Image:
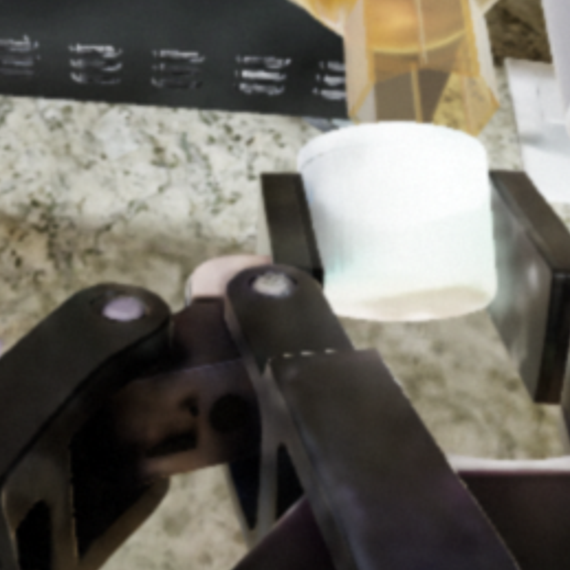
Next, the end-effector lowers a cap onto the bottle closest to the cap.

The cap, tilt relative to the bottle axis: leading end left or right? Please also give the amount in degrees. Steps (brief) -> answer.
Leading end at (389, 158)
20 mm back along its center line: (392, 272)
If it were straight, that would be at (399, 261)
The difference has a component of 8.2 px left
At about 6.35 px/mm, that's 8.2 / 6.35 = 1.3 mm
Its tail end leans asin(1.3 / 20) = 4° that way, so its leading end points right
Answer: right, 4°
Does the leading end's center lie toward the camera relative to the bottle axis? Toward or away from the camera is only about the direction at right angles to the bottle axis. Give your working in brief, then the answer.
Leading end at (389, 158), bottle at (423, 111)
Gap along the axis ≈ 12.4 mm
Pushed straight on, it lands at (384, 101)
Its miss has a component of 13.7 px toward the camera
Scale that way ≈ 3.44 px/mm
Offset = 13.7 / 3.44 = 4.0 mm
Answer: yes
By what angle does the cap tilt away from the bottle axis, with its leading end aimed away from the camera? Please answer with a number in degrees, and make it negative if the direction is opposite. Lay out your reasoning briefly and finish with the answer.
Leading end at (389, 158)
20 mm back along its center line: (392, 272)
If it were straight, that would be at (399, 261)
The difference has a component of 13.5 px away from the camera
At about 3.08 px/mm, that's 13.5 / 3.08 = 4.4 mm
Its tail end leans asin(4.4 / 20) = 13° that way, so its leading end points toward the camera
Answer: -13
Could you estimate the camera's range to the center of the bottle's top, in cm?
17.9 cm
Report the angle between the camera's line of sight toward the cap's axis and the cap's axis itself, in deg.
68°
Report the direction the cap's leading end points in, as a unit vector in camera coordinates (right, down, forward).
[0.05, -0.91, 0.42]
